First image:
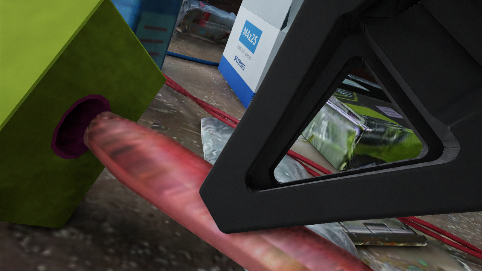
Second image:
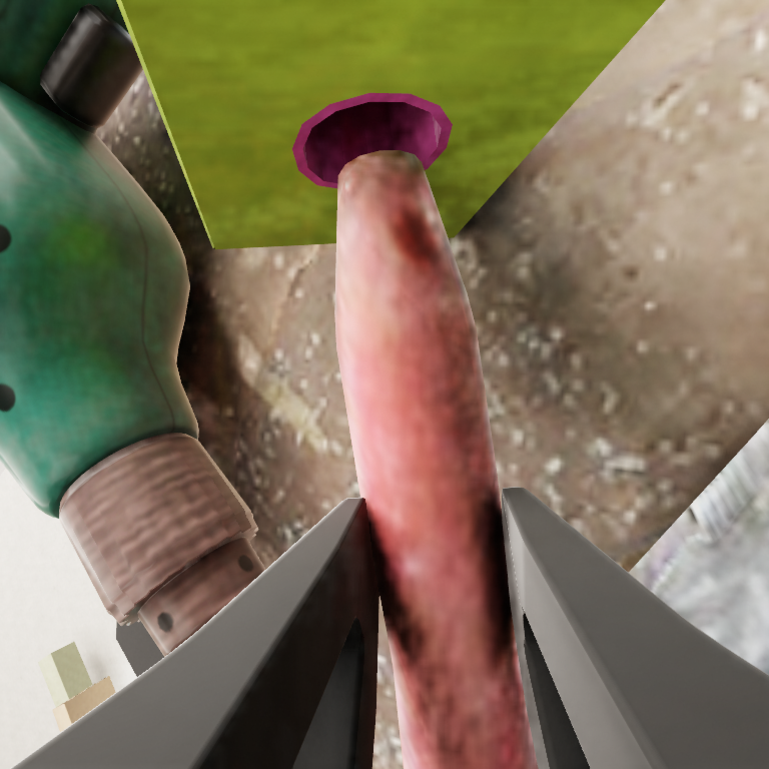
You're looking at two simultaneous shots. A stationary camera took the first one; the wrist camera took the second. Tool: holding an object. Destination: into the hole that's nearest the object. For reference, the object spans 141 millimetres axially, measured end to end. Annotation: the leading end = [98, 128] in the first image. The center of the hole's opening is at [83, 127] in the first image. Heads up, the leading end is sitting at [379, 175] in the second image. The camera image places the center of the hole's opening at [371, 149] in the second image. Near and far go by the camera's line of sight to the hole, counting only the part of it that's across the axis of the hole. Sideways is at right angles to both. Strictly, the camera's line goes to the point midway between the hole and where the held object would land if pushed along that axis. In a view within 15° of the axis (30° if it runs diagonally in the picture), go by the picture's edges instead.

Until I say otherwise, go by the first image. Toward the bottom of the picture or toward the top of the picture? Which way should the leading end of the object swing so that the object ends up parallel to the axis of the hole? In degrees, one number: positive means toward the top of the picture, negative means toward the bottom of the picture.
-1
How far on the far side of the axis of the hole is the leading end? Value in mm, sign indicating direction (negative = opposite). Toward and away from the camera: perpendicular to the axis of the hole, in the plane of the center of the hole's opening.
0.0
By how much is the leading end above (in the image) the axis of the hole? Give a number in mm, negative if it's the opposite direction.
2.4
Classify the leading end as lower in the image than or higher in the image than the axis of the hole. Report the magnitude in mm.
Higher, 2.4 mm
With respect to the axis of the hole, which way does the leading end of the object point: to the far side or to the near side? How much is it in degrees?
Near side, 1°
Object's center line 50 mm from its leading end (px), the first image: [217, 207]
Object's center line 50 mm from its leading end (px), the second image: [427, 517]
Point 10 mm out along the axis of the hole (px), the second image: [379, 213]
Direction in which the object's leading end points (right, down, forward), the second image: [-0.14, -0.99, 0.04]
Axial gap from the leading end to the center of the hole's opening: 5.3 mm
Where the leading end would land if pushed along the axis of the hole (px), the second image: [374, 140]
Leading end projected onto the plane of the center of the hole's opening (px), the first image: [87, 121]
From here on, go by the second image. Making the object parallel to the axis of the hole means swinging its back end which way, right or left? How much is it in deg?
Left, 1°
